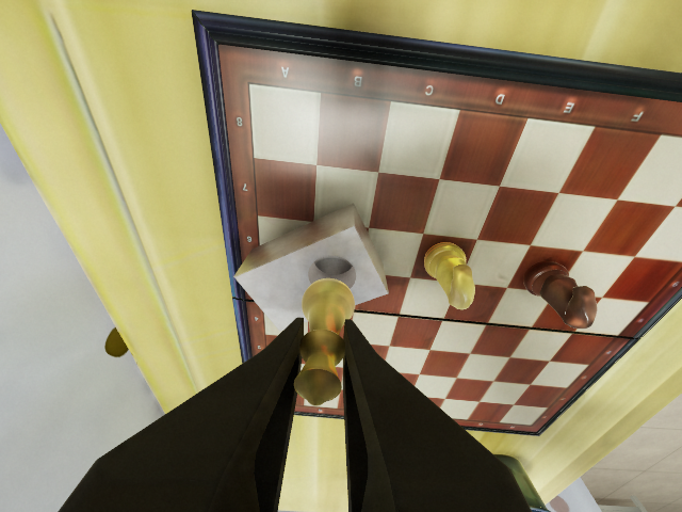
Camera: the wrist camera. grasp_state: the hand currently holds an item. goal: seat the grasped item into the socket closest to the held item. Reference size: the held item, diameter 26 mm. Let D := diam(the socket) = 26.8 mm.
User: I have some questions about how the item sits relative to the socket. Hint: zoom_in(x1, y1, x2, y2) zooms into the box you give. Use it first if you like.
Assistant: zoom_in(200, 150, 460, 410)
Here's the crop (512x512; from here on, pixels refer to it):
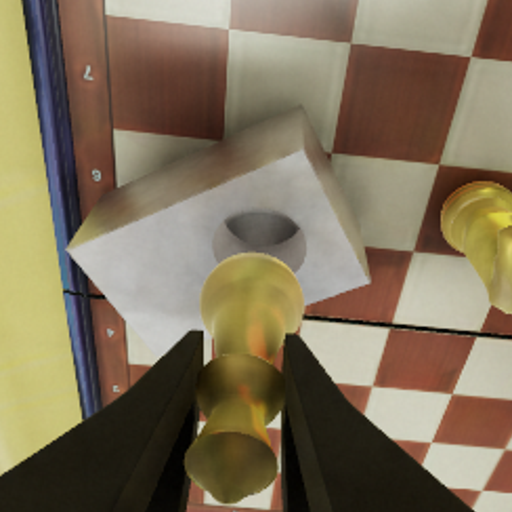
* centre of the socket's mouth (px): (259, 248)
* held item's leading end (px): (253, 292)
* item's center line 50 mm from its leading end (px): (231, 462)
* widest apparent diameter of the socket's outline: 94 px
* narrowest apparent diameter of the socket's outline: 77 px
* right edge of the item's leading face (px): (301, 297)
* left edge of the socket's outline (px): (212, 243)
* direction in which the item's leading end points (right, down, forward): [0.03, -0.42, 0.91]
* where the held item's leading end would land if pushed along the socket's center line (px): (257, 253)

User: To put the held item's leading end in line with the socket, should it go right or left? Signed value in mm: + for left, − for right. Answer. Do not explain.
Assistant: -0.4

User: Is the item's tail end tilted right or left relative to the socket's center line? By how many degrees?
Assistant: left, 1 degree

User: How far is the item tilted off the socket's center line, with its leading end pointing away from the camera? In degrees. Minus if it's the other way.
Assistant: +6

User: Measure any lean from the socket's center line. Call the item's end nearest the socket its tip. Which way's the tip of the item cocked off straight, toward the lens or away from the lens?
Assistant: Away

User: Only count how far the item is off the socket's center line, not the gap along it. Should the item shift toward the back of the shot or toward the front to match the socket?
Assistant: Toward the front

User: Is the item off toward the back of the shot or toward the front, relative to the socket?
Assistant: Toward the back
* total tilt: 6 degrees
